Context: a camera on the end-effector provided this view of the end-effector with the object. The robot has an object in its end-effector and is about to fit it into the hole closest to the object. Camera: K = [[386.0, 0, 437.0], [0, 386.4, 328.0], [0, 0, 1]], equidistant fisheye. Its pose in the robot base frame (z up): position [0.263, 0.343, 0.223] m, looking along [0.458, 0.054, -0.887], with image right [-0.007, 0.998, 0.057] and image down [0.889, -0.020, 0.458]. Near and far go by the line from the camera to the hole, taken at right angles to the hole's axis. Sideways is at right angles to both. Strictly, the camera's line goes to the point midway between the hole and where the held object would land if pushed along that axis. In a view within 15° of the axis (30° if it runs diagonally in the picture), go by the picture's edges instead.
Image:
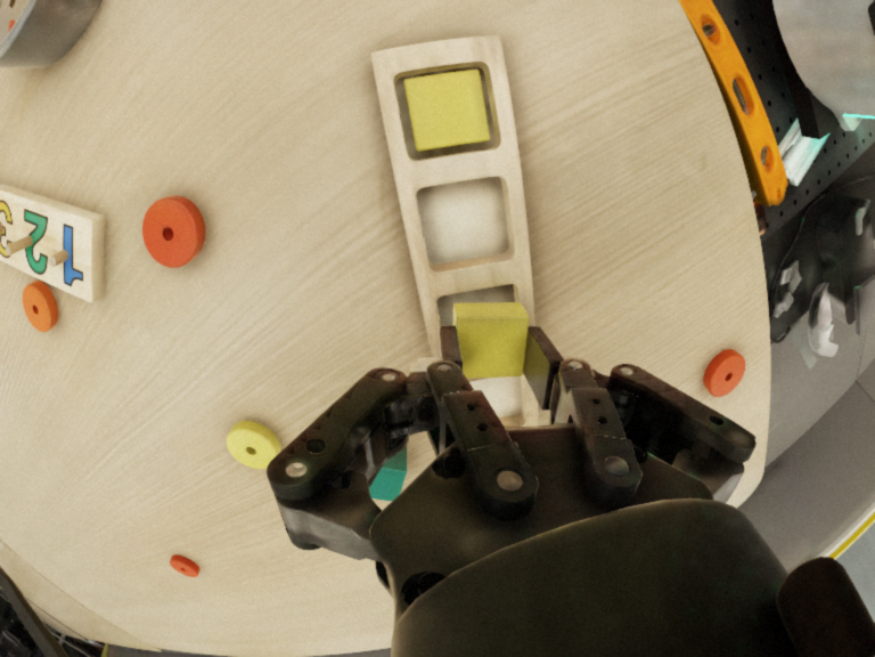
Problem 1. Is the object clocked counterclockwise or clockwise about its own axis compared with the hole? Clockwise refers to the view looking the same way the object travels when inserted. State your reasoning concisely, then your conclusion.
Across its leading end, its midline runs from (452, 333) to (517, 332)
Matched to the hole, that would run from (452, 338) to (517, 326)
So it's rolled about 10° clockwise
=> Clockwise
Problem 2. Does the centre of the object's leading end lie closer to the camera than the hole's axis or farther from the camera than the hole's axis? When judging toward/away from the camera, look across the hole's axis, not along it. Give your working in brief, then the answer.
Leading end at (485, 332), hole at (481, 326)
Gap along the axis ≈ 4.9 mm
Pushed straight in, it lands at (483, 327)
Its miss has a component of 1.8 px farther from the camera
Scale that way ≈ 1.8 px/mm
Offset = 1.8 / 1.8 = 1.0 mm
=> Farther
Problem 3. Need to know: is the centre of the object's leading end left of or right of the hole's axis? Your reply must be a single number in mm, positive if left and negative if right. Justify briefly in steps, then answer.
Leading end at (485, 332), hole at (481, 326)
Gap along the axis ≈ 4.9 mm
Pushed straight in, it lands at (483, 327)
Its miss has a component of 1.7 px right
Scale that way ≈ 2.05 px/mm
Offset = 1.7 / 2.05 = 0.8 mm
=> -0.8
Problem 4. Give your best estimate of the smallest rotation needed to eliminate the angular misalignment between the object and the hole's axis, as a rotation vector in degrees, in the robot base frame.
[0, 3, 0]
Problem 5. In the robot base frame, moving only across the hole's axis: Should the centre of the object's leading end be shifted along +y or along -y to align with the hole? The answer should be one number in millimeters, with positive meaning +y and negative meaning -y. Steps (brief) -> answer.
Move right ≈ -0.8 mm, along [-0.35, 0.94, 0.00]
Move farther from the camera ≈ -1.0 mm, along [0.94, 0.35, 0.00]
y: -0.8 × 0.94 + -1.0 × 0.35 = -1.1 mm
=> -1.1
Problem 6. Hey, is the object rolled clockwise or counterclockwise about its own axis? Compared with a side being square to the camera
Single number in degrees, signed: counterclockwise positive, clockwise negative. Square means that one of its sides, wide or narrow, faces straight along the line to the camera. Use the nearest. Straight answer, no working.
-23
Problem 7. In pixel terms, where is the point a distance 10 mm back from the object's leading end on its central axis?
(489, 341)
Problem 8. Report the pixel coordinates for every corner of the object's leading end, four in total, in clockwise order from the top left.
(453, 302), (520, 301), (514, 360), (451, 361)
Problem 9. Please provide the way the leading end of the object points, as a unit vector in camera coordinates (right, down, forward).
[-0.05, -0.41, 0.91]
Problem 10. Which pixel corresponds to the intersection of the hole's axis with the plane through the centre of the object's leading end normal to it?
(483, 331)
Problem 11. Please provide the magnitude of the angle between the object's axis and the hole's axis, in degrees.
3
